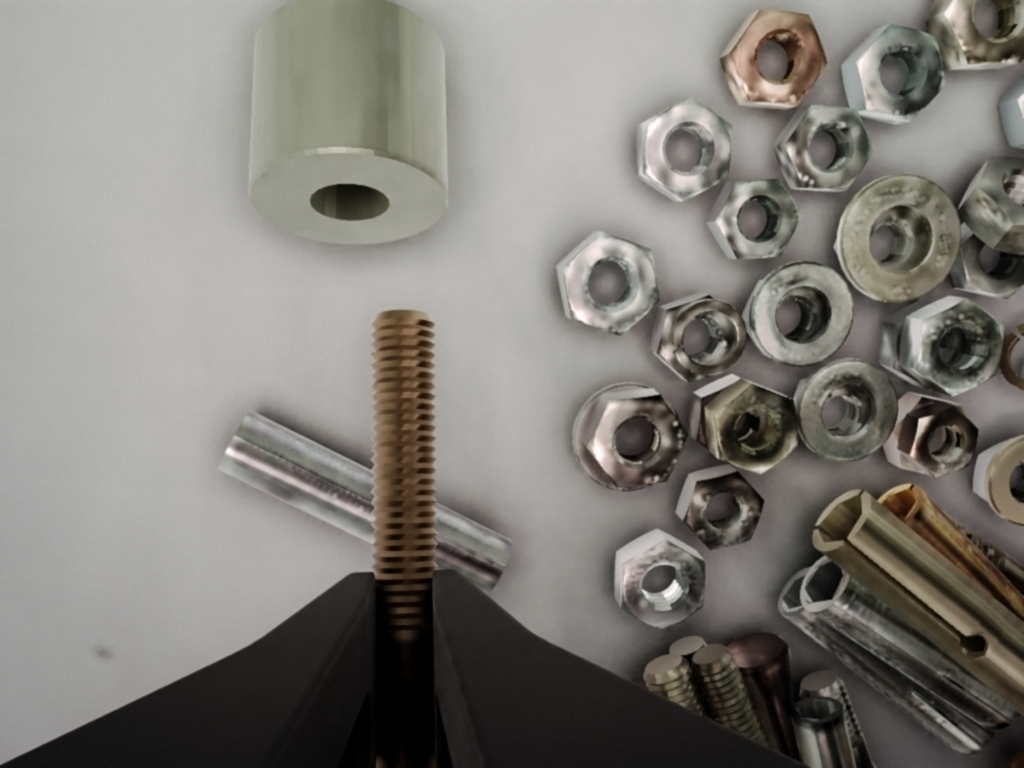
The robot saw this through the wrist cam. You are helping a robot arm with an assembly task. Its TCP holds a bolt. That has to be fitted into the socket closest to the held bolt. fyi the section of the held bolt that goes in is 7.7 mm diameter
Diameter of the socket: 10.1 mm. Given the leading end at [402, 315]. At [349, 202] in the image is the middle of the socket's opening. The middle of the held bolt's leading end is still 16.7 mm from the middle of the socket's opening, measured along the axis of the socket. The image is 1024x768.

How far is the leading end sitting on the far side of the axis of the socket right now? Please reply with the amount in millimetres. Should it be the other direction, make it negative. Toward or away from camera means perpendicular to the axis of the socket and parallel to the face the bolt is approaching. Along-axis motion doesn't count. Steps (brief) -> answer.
Leading end at [402, 315], socket at [349, 202]
Gap along the axis ≈ 16.7 mm
Pushed straight in, it lands at [401, 191]
Its miss has a component of 12.6 px closer to the camera
Scale that way ≈ 3.73 px/mm
Offset = 12.6 / 3.73 = 3.4 mm
=> -3.4
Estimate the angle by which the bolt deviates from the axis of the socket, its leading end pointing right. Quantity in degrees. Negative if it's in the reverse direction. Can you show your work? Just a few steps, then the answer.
Leading end at [402, 315]
50 mm back along its center line: [406, 746]
If it were straight, that would be at [406, 756]
The difference has a component of 1.3 px right
At about 9.18 px/mm, that's 1.3 / 9.18 = 0.1 mm
Its back end leans asin(0.1 / 50) = 0° that way
=> 0
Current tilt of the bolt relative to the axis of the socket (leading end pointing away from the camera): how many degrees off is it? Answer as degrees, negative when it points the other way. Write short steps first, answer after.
If it were straight, the bolt would be seen about 69° from end-on
It's seen about 77° from end-on
Its back end leans 77 - 69 = 8° farther from the camera, so its leading end points closer to the camera
=> -8
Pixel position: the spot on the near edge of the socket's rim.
[348, 183]
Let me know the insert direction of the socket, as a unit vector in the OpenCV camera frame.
[-0.04, -0.96, 0.29]
